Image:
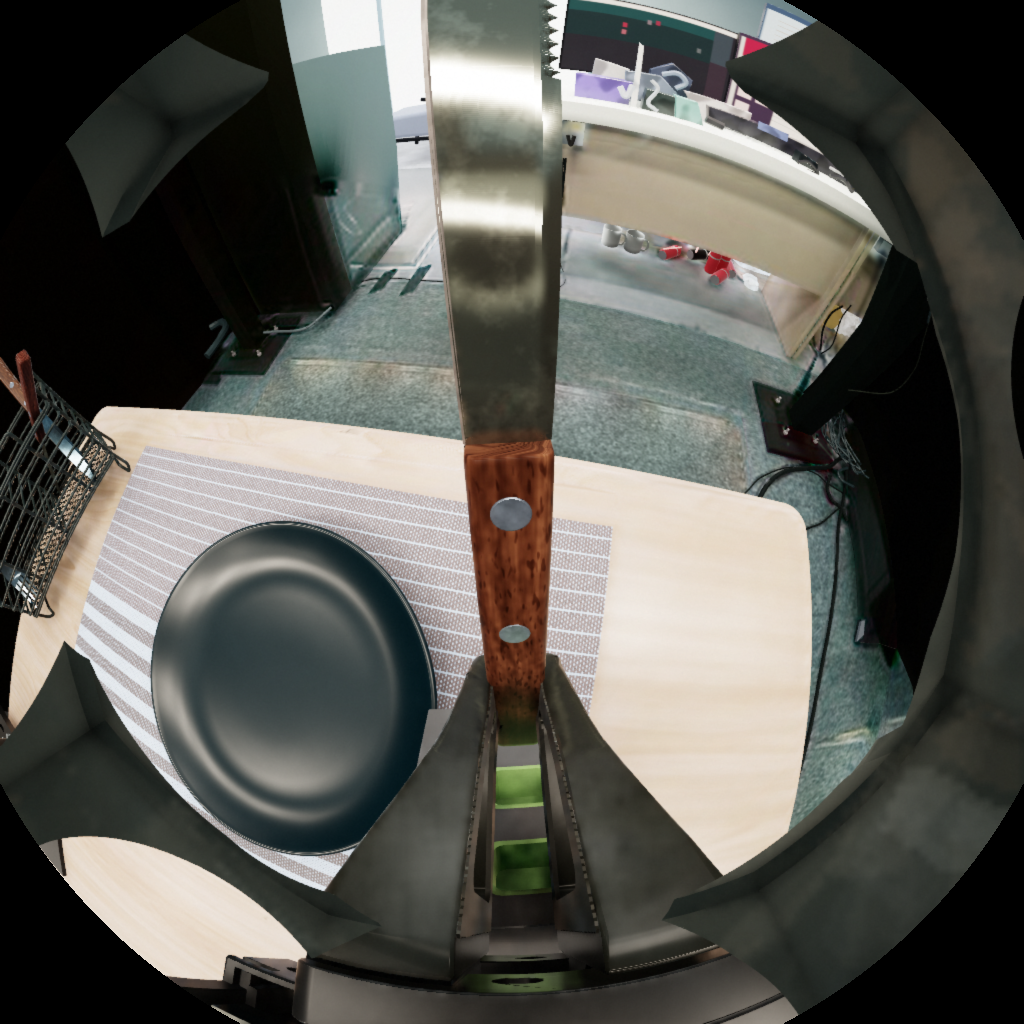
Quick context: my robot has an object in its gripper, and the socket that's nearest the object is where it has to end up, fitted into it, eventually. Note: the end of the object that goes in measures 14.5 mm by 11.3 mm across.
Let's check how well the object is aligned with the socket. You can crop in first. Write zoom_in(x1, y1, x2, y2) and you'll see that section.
zoom_in(400, 560, 710, 870)
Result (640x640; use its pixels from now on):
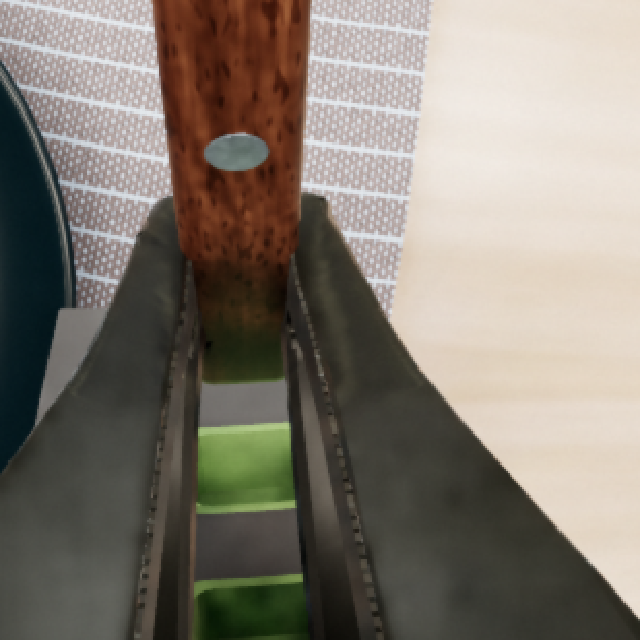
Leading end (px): (242, 356)
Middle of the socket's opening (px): (248, 466)
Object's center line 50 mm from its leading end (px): (237, 185)
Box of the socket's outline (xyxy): [187, 427, 314, 506]
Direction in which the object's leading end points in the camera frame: [0.02, 0.80, 0.60]
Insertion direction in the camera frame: [0.04, 0.98, 0.18]
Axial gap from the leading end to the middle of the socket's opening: 25 mm
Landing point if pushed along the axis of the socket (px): (247, 459)
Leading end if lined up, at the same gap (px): (243, 363)
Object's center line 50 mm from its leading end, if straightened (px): (229, 60)
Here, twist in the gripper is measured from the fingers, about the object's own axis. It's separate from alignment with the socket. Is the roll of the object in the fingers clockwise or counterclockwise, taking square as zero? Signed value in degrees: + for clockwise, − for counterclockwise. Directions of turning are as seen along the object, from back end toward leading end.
-1.2
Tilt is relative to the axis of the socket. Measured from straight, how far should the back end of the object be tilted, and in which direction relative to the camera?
26.8°, away from the camera
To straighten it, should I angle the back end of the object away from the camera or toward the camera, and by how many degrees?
Away from the camera, 26.8 degrees
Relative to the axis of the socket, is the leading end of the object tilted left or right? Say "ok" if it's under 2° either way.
ok
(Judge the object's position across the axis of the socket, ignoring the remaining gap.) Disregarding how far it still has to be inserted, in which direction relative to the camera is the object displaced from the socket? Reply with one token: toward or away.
away
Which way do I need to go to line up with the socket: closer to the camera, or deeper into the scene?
Closer to the camera.
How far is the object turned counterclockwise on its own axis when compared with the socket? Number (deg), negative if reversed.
-1.2
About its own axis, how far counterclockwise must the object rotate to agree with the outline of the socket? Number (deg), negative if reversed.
1.2
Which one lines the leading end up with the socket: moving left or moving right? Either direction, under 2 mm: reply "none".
none
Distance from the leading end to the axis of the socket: 2 mm
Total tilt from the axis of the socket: 26.8°
